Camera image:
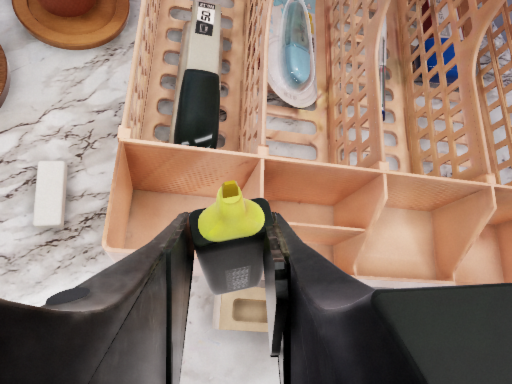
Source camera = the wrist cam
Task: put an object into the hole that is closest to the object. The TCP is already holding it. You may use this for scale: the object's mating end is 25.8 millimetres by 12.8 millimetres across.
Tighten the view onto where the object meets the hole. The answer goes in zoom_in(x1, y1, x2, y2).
zoom_in(150, 104, 430, 384)
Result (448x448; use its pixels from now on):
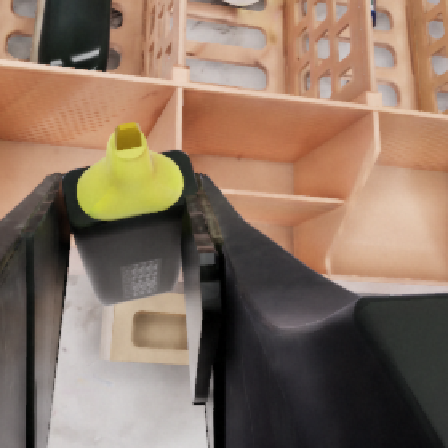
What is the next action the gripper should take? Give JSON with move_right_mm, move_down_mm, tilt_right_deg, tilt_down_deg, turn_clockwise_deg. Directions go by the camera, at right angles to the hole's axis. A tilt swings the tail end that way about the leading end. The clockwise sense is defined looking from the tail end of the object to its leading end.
{"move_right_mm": 24.5, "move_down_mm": 13.1, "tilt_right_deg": 11, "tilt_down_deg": 10, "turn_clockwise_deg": 15}
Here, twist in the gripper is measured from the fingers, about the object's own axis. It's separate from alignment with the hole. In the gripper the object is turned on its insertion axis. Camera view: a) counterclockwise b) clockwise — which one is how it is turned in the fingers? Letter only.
a
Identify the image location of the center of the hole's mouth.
x=164, y=330
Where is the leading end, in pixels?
x=134, y=281
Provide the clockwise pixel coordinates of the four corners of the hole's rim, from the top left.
x=133, y=310, x=197, y=315, x=196, y=351, x=130, y=346
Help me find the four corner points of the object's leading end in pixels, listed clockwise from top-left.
x=92, y=271, x=168, y=255, x=177, y=291, x=99, y=309
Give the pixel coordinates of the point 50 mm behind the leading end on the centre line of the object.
x=132, y=226
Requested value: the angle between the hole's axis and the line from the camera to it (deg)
13 degrees
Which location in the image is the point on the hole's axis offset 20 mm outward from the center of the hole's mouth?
x=176, y=329
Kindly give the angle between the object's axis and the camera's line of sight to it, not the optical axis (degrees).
15 degrees
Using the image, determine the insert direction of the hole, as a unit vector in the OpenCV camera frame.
[-0.23, 0.30, 0.93]
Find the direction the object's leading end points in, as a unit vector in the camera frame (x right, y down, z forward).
[-0.04, 0.47, 0.88]
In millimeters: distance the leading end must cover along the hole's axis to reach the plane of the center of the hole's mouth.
Unclear from nearly end-on: probably 51 to 79 mm. A side view would help.
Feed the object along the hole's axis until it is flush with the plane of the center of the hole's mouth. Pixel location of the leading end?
x=106, y=296
